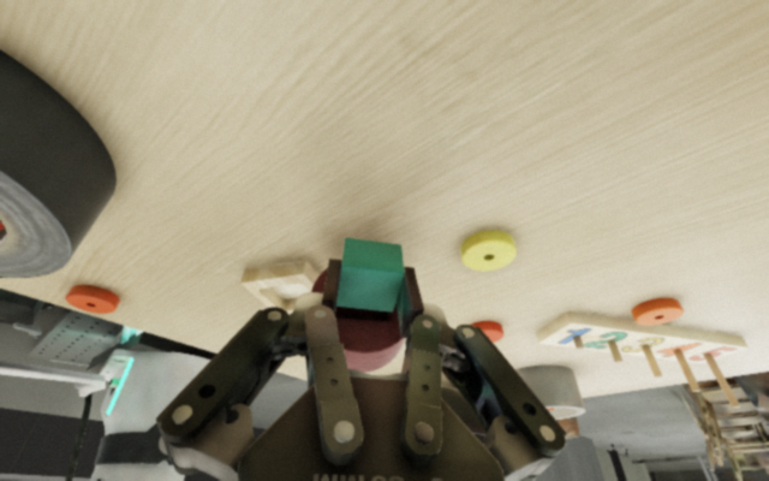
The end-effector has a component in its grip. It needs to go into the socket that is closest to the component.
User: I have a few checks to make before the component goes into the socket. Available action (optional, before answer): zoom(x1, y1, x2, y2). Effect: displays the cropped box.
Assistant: zoom(290, 220, 420, 350)
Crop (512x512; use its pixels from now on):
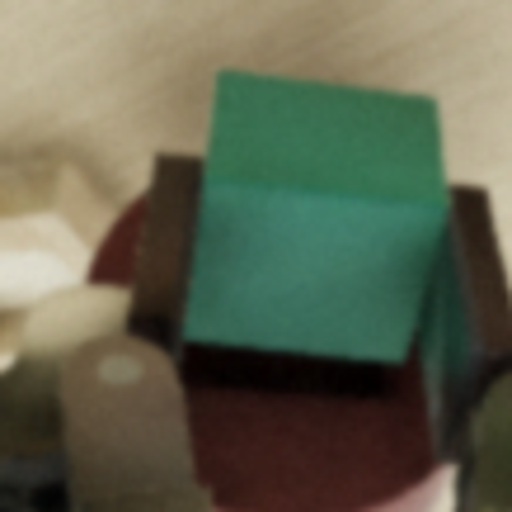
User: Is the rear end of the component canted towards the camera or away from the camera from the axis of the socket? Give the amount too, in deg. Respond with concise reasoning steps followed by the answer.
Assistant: Leading end at [295, 293]
30 mm back along its center line: [326, 144]
If it were straight, that would be at [315, 187]
The difference has a component of 49.2 px away from the camera
At about 6.01 px/mm, that's 49.2 / 6.01 = 8.2 mm
Its rear end leans asin(8.2 / 30) = 16° that way, so its leading end points towards the camera
Answer: away, 16°
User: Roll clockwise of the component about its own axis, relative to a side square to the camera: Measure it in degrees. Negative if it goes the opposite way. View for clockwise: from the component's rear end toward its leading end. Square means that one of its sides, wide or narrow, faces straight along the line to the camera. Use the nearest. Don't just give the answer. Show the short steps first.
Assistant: Across its leading end, its midline runs from [186, 281] to [401, 305]
Square to the camera, that would run from [189, 271] to [401, 315]
So it's rolled about 7° counterclockwise
Answer: -7
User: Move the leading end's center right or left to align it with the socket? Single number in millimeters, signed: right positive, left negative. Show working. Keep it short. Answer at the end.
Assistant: Leading end at [295, 293], socket at [291, 315]
Gap along the axis ≈ 8.6 mm
Pushed straight in, it lands at [290, 319]
Its miss has a component of 0.4 px left
Scale that way ≈ 6.28 px/mm
Offset = 0.4 / 6.28 = 0.1 mm
Answer: +0.1
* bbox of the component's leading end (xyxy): [179, 224, 405, 367]
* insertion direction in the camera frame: [-0.13, 0.60, 0.79]
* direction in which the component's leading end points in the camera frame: [-0.18, 0.79, 0.59]
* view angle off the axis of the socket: 28°
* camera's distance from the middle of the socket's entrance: 22.5 cm
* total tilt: 16°
